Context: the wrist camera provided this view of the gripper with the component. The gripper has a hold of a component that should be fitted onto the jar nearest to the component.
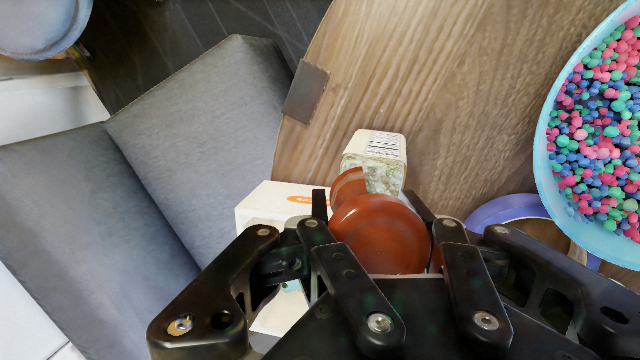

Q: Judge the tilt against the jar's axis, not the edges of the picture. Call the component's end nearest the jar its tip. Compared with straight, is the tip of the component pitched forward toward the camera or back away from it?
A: The tip is pitched back away from the camera.

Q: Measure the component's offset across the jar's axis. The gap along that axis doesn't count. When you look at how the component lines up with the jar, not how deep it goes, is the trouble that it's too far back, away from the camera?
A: No

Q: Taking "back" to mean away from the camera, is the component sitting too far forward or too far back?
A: too far forward

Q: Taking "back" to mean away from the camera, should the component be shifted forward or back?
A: back

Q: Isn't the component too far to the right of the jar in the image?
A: Yes

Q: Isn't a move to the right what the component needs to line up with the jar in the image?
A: No

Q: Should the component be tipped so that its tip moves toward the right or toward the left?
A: Its tip should move toward the right.

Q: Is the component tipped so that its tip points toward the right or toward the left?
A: Its tip points toward the left.
